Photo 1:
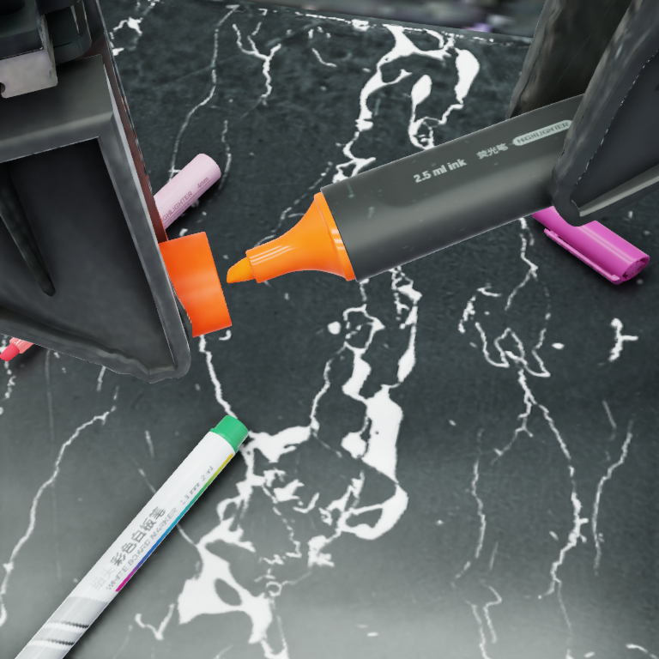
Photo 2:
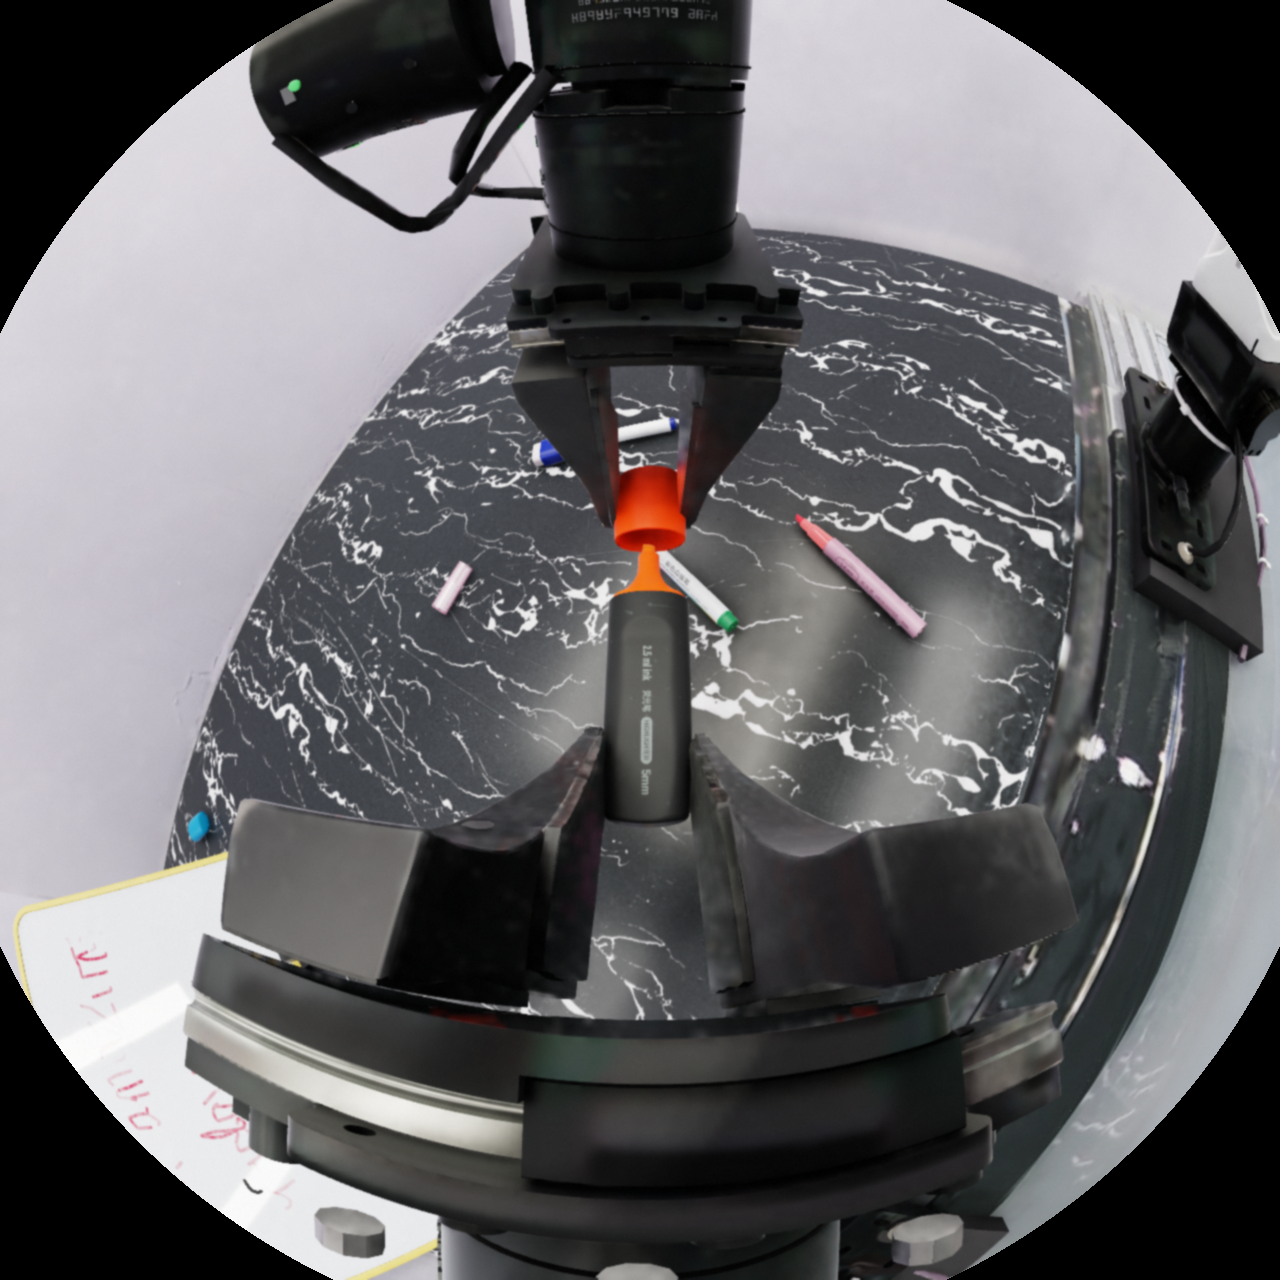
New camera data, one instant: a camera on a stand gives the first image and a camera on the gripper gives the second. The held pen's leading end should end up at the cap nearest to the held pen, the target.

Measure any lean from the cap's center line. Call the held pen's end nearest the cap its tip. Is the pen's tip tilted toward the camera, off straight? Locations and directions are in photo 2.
No.

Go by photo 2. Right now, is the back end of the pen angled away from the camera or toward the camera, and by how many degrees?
Toward the camera, 7 degrees

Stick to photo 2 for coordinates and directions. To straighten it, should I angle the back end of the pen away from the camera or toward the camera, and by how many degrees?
Away from the camera, 7 degrees
